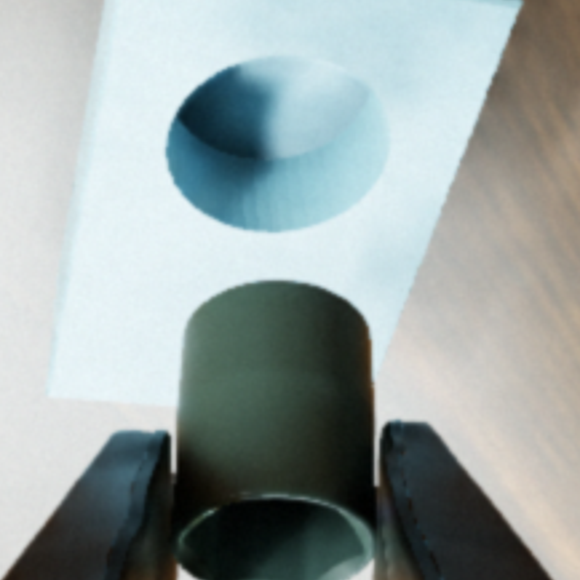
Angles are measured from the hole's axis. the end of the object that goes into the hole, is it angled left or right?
right

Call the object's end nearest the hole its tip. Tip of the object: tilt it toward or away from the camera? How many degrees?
Away, 5°

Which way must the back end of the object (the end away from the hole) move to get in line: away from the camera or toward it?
Toward it

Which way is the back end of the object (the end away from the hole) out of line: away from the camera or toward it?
Away from the camera

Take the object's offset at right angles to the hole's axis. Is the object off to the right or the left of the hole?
It's off to the left.

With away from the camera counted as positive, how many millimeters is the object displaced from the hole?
6.0 mm

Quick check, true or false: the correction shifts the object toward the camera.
True
